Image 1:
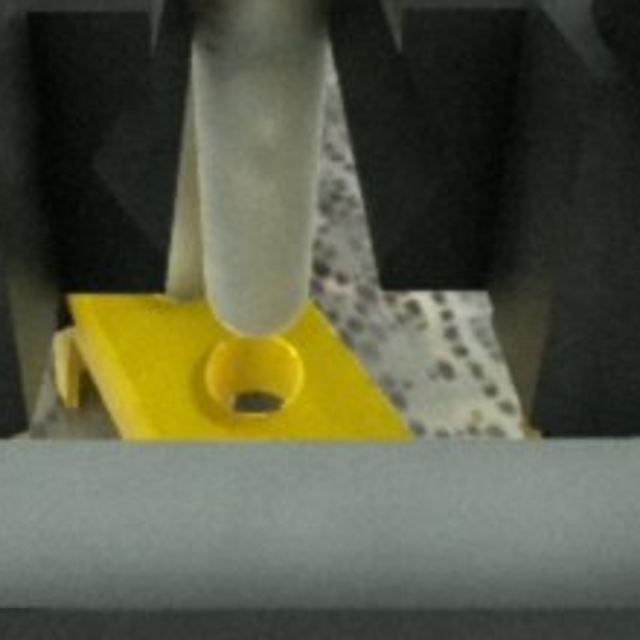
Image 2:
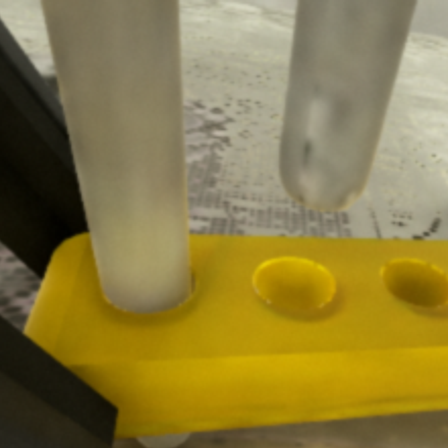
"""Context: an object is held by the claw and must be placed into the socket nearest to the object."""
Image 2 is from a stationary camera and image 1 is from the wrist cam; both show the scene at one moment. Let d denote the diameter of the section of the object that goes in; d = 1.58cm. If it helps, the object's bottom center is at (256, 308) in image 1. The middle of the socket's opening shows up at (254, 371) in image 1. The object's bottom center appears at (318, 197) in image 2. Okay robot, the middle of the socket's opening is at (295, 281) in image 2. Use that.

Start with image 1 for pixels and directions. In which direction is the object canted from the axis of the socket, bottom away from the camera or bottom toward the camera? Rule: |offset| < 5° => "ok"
ok

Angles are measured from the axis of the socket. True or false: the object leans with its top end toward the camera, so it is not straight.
True

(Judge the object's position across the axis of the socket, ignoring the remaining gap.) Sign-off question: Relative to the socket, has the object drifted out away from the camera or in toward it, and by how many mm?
In toward the camera, 2 mm

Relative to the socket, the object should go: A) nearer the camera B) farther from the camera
B
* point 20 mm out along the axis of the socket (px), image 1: (252, 297)
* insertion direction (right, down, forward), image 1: [0.02, 0.76, 0.65]
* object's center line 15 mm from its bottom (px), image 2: (335, 113)
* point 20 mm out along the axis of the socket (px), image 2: (307, 193)
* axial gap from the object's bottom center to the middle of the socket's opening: 20 mm
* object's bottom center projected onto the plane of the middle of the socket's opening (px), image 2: (305, 283)
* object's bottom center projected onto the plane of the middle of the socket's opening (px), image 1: (257, 381)
